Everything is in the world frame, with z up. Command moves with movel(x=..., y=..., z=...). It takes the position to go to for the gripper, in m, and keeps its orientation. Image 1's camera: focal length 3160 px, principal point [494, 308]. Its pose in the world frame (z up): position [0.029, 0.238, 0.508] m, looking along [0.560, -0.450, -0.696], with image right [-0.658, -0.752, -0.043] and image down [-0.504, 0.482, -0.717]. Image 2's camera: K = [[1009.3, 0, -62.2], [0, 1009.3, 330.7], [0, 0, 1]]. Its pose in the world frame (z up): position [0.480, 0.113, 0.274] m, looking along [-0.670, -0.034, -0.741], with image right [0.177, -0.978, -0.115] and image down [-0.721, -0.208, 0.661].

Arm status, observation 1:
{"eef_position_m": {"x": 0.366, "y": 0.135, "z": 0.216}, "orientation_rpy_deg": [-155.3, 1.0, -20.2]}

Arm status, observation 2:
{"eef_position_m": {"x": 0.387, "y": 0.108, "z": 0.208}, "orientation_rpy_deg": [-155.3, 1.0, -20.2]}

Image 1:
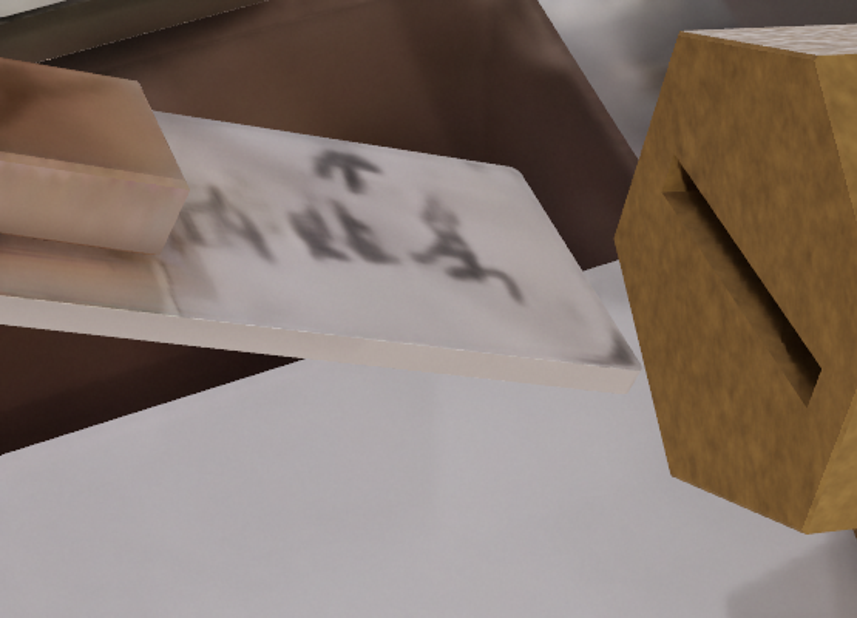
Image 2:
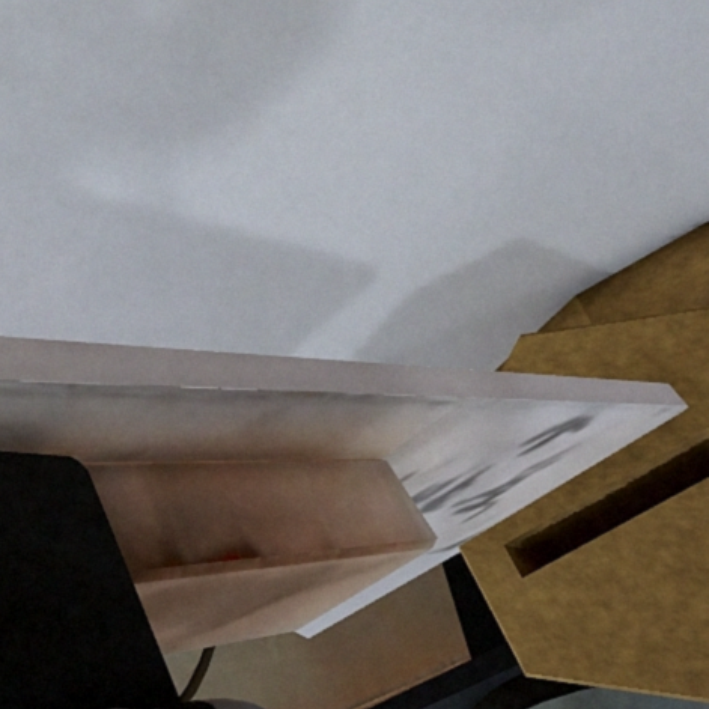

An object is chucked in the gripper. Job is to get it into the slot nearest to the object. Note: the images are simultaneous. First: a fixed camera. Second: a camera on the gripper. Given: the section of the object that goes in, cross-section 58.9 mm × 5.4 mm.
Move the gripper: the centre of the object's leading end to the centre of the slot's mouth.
movel(x=0.375, y=0.079, z=0.197)
